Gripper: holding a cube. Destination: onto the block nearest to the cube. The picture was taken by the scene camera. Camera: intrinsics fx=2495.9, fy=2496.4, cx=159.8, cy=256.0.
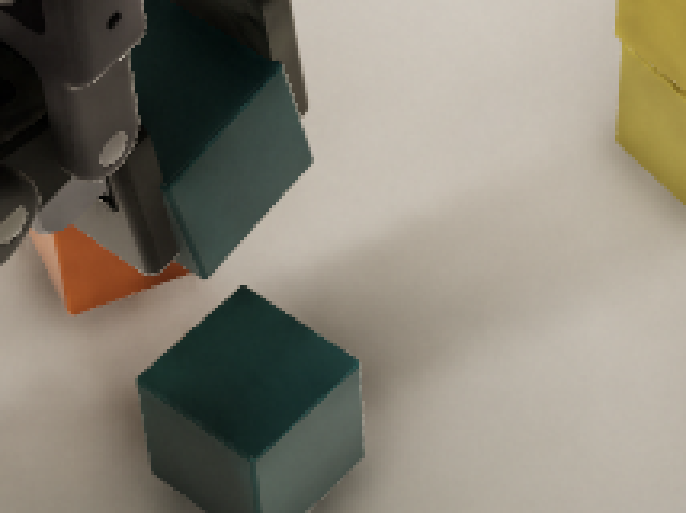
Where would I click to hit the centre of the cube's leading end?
[199, 182]
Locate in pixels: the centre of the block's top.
[247, 368]
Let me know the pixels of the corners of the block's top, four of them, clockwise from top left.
[131, 377], [242, 280], [363, 359], [252, 462]
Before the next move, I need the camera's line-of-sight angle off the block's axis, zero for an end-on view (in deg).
38
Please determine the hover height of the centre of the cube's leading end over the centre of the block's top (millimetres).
34
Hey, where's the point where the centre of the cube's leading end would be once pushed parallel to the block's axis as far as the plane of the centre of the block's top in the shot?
[217, 327]
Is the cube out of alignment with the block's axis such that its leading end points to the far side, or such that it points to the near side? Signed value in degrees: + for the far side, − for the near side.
8
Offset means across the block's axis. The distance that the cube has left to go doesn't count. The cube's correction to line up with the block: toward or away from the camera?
Toward
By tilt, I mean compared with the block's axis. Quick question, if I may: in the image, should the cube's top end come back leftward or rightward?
It should come back 9° rightward.
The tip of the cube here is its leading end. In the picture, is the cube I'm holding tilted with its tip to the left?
No
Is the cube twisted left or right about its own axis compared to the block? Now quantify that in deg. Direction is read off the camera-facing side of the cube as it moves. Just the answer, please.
0 degrees
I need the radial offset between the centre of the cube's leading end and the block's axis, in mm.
10
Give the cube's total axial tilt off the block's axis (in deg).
12
